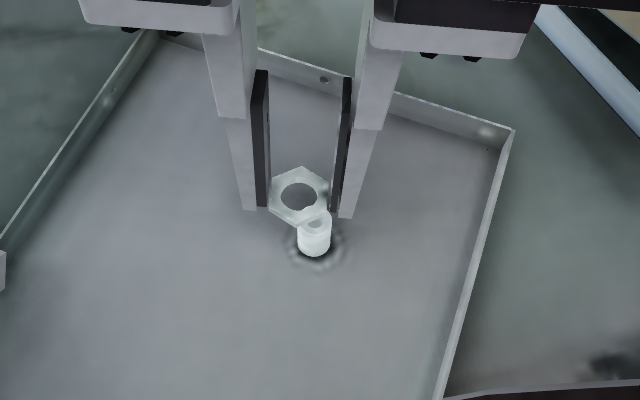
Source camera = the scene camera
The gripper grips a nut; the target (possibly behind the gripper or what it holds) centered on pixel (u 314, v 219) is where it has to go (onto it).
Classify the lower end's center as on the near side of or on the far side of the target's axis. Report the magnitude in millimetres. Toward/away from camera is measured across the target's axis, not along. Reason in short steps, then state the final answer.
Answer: Lower end at (298, 199), target at (314, 219)
Gap along the axis ≈ 9.4 mm
Pushed straight on, it lands at (299, 212)
Its miss has a component of 6.8 px to the far side
Scale that way ≈ 2.85 px/mm
Offset = 6.8 / 2.85 = 2.4 mm
Answer: 2.4 mm to the far side

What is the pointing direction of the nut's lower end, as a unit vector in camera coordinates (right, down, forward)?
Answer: [-0.03, 0.46, 0.89]

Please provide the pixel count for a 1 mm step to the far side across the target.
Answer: 2.9

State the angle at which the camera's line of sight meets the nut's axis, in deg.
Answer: 27
